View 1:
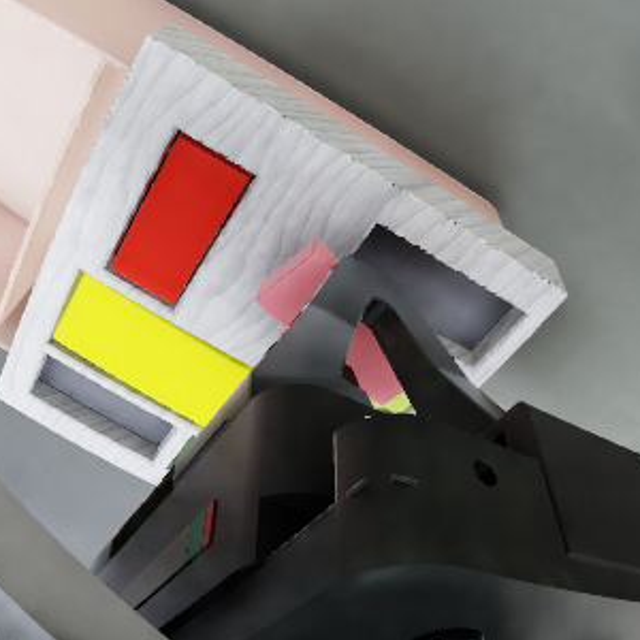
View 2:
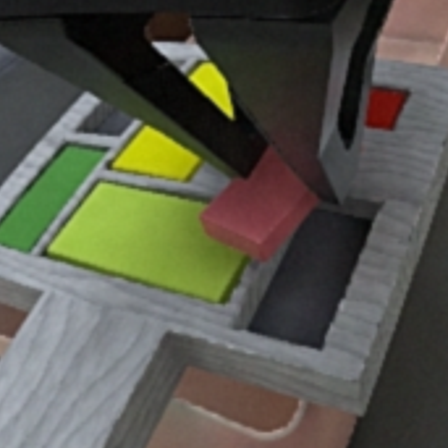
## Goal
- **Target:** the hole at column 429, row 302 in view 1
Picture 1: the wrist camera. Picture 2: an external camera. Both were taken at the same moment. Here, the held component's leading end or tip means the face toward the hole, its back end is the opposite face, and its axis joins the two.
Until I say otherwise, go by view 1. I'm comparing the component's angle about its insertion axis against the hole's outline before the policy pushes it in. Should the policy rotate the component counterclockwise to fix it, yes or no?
Yes.

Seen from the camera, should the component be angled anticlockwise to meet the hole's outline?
Yes

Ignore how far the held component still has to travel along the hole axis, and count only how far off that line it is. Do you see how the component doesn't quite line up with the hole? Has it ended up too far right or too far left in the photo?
It's ended up too far left.

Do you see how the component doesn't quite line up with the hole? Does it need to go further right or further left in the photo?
It needs to go further right.

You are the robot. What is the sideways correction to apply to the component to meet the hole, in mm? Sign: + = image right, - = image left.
+18.7 mm
